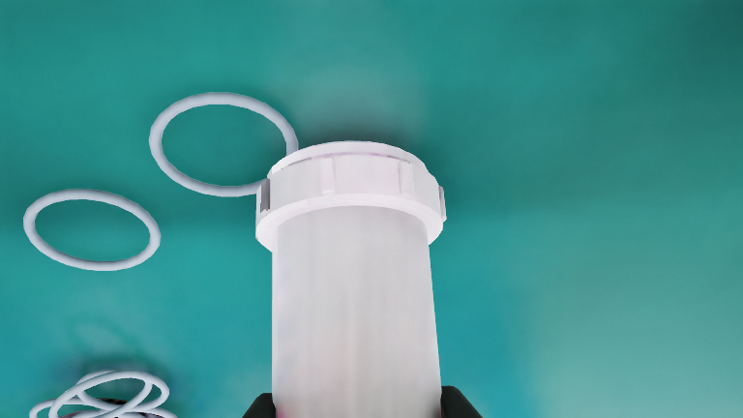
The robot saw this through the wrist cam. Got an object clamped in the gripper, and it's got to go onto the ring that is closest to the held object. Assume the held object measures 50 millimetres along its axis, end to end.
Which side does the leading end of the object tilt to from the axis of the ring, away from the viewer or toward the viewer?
toward
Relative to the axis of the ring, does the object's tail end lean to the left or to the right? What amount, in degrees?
1° right
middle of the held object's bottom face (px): [347, 177]
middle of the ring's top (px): [224, 151]
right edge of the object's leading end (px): [426, 177]
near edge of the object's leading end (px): [355, 138]
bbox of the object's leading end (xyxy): [266, 138, 427, 209]
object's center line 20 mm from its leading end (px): [352, 293]
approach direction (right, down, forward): [-0.07, -0.78, 0.62]
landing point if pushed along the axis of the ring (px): [346, 157]
